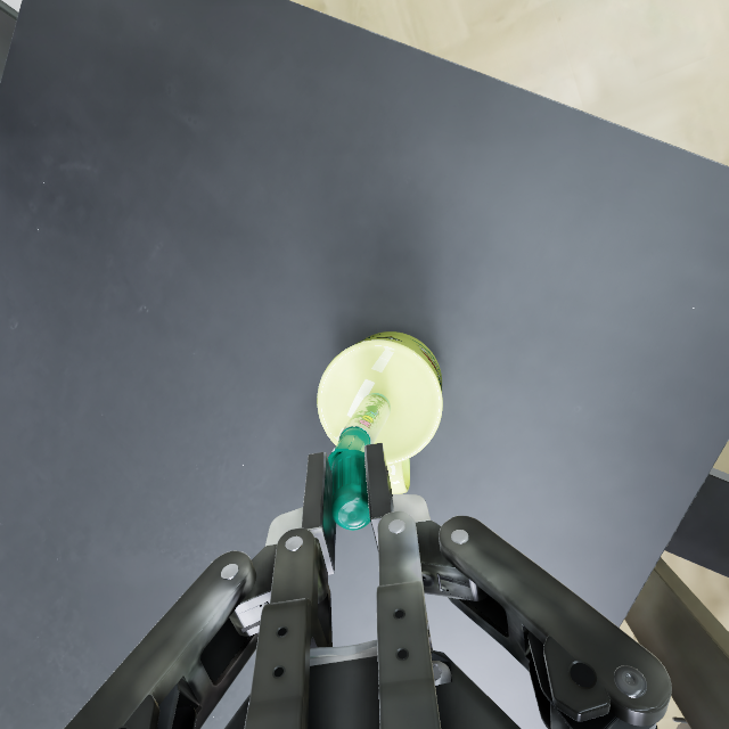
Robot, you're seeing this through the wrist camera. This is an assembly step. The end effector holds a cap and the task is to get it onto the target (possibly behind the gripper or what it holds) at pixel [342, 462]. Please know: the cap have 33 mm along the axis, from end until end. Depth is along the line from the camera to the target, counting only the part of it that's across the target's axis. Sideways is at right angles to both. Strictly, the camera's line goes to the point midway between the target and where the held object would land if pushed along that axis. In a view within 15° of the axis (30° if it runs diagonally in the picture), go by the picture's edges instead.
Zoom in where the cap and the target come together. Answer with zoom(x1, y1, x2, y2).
zoom(300, 430, 420, 550)
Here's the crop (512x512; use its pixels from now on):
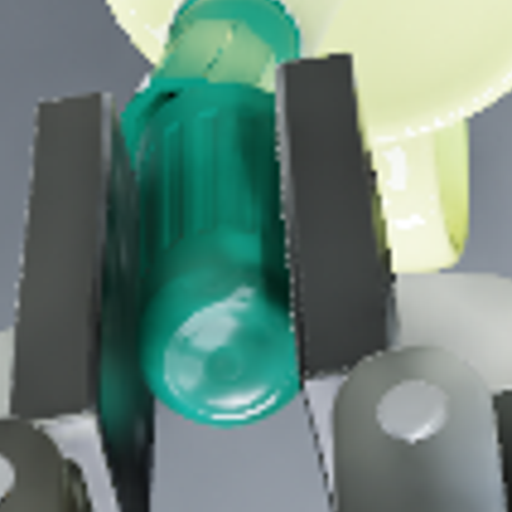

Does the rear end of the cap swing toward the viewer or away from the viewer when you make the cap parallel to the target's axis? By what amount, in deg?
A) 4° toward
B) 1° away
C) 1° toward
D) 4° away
A

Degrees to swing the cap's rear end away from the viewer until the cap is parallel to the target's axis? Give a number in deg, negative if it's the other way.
-4
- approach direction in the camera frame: [0.14, -0.11, 0.98]
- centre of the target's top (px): [182, 136]
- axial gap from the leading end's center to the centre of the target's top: 6.6 mm
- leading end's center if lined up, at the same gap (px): [169, 158]

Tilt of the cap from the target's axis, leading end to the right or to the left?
left
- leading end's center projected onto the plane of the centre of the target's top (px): [238, 139]
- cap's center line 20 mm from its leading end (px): [227, 274]
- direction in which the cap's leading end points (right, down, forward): [-0.02, -0.27, 0.96]
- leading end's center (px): [227, 161]
